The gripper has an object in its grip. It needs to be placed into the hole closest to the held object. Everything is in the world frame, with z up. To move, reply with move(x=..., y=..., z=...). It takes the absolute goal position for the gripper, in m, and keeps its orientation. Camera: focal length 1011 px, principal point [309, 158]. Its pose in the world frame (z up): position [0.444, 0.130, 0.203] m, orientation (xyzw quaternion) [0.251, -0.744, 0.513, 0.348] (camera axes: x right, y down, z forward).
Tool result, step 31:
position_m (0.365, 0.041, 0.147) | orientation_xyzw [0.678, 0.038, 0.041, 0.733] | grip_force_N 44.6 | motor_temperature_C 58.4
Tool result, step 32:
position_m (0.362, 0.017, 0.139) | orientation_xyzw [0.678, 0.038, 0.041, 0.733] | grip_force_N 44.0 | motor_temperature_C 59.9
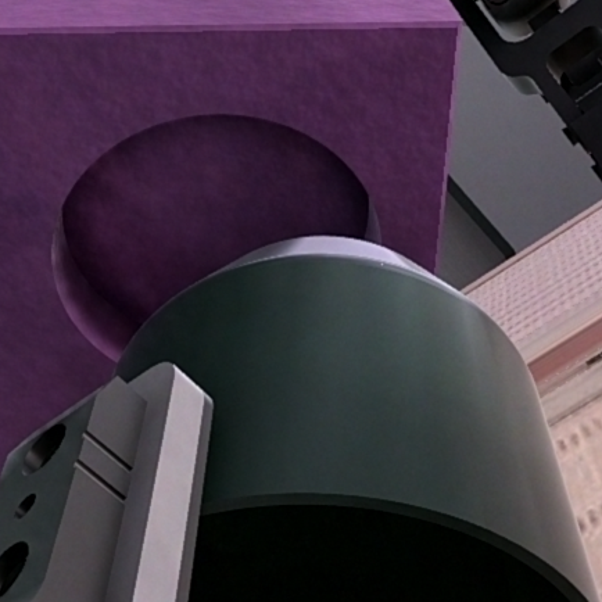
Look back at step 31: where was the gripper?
(0.365, 0.041, 0.147)
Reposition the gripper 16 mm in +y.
move(x=0.362, y=0.033, z=0.139)
